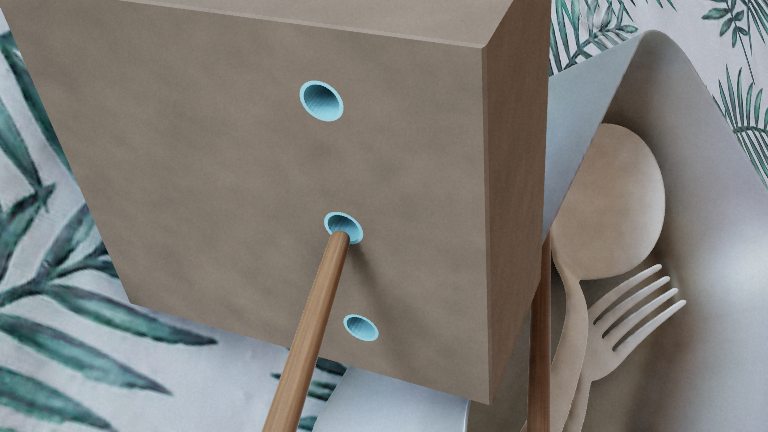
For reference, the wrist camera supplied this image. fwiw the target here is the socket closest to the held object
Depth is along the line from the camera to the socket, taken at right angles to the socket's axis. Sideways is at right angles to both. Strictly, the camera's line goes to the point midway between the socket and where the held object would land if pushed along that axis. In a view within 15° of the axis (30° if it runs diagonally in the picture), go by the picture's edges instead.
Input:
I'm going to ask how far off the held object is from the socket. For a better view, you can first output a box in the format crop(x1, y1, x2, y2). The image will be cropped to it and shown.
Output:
crop(250, 190, 430, 370)
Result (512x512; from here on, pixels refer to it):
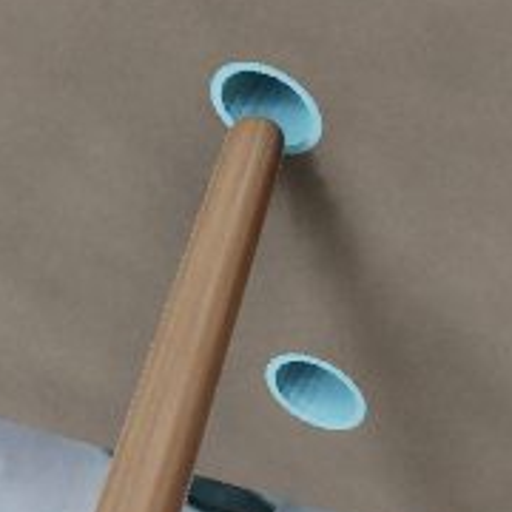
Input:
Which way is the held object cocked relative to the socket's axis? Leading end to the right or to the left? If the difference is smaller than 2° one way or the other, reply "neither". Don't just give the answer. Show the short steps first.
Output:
Leading end at (261, 126)
20 mm back along its center line: (174, 398)
If it were straight, that would be at (111, 362)
The difference has a component of 73.1 px to the right
At about 17.87 px/mm, that's 73.1 / 17.87 = 4.1 mm
Its tail end leans asin(4.1 / 20) = 12° that way, so its leading end points to the left
Answer: left
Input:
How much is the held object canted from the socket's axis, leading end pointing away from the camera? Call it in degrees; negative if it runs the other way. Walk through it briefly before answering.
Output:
If it were straight, the held object would be seen about 51° from end-on
It's seen about 53° from end-on
Its tail end leans 53 - 51 = 2° further from the camera, so its leading end points nearer to the camera
Answer: -2
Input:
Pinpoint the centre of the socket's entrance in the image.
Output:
(266, 108)
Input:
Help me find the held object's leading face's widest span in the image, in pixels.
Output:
60
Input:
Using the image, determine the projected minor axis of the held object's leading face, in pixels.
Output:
36
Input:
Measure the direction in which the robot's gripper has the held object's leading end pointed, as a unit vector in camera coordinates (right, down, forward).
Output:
[0.21, -0.75, 0.62]
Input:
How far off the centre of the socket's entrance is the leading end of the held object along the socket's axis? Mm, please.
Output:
1.1 mm
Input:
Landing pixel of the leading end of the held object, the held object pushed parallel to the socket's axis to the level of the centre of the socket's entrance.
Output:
(268, 114)
